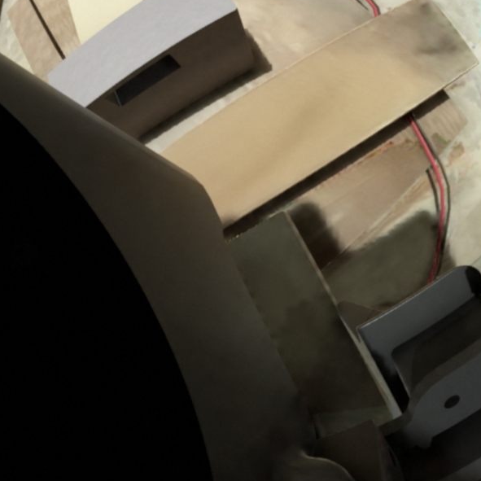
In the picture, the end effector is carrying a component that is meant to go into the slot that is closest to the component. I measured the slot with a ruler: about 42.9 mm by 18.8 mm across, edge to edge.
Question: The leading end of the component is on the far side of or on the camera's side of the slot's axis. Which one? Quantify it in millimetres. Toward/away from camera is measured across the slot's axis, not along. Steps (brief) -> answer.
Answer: Leading end at (245, 234), slot at (143, 81)
Gap along the axis ≈ 97.1 mm
Pushed straight in, it lands at (158, 64)
Its miss has a component of 9.1 px towards the camera
Scale that way ≈ 0.96 px/mm
Offset = 9.1 / 0.96 = 9.5 mm
Answer: camera's side, 9.5 mm

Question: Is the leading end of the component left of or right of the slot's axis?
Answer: right

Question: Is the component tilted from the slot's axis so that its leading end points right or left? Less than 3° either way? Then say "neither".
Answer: neither

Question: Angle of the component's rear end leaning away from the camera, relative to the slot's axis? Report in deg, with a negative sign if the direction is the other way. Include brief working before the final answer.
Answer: Leading end at (245, 234)
50 mm back along its center line: (297, 331)
If it were straight, that would be at (294, 325)
The difference has a component of 8.3 px towards the camera
At about 0.84 px/mm, that's 8.3 / 0.84 = 9.9 mm
Its rear end leans asin(9.9 / 50) = 11° that way, so its leading end points away from the camera
Answer: -11

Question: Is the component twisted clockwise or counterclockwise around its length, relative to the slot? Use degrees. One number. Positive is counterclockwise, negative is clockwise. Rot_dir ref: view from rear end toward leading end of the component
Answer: 1
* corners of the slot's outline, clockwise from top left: (103, 98), (169, 53), (181, 66), (121, 107)
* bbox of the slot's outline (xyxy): [103, 53, 181, 107]
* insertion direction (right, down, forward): [-0.47, -0.88, 0.09]
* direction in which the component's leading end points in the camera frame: [-0.46, -0.84, 0.28]
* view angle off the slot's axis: 59°
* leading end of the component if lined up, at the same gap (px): (223, 244)
